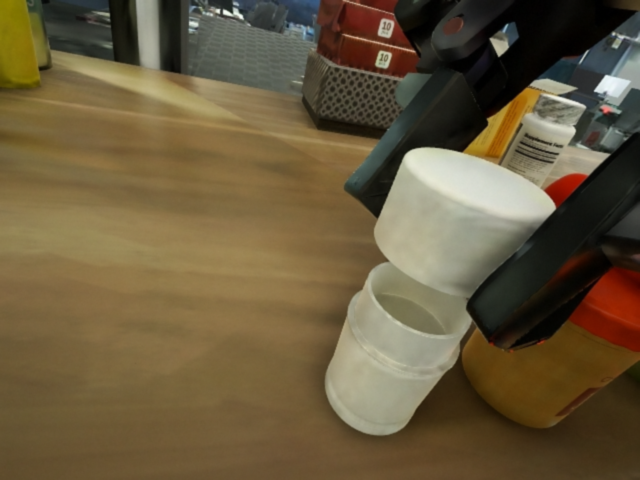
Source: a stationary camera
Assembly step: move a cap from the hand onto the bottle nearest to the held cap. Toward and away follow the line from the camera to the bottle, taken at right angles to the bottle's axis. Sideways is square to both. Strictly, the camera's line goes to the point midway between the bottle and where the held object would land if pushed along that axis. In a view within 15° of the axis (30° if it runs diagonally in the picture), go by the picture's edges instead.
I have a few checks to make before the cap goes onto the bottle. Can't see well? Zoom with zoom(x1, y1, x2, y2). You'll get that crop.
zoom(230, 140, 530, 440)
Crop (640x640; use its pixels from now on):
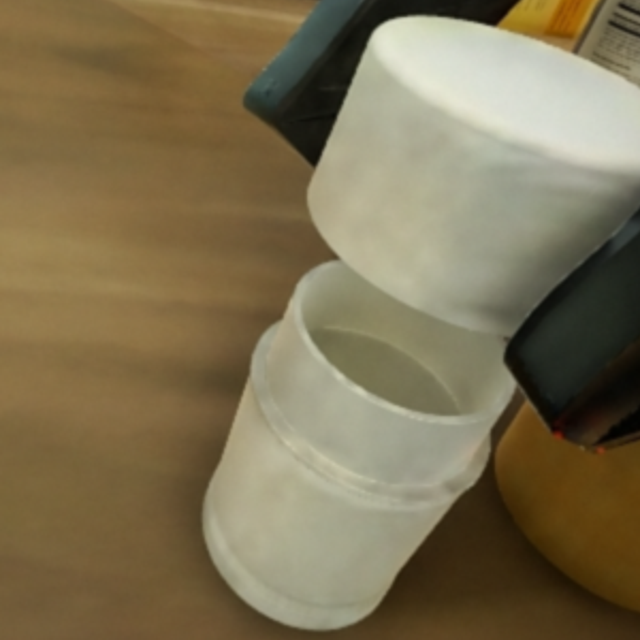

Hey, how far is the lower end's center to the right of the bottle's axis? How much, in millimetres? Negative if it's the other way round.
-0.6

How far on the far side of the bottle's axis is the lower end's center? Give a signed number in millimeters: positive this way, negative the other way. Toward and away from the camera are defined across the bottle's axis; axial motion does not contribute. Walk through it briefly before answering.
Lower end at [447, 235], bottle at [404, 330]
Gap along the axis ≈ 16.9 mm
Pushed straight on, it lands at [392, 341]
Its miss has a component of 14.9 px nearer to the camera
Scale that way ≈ 4.65 px/mm
Offset = 14.9 / 4.65 = 3.2 mm
So: -3.2

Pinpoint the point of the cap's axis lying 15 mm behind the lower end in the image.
[508, 119]

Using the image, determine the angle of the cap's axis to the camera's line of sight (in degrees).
62

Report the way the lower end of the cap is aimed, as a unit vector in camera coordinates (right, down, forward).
[-0.22, 0.80, 0.55]

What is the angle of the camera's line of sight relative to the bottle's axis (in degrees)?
54

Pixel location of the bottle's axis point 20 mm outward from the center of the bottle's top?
[470, 204]

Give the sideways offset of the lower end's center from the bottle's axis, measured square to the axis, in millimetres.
3.3
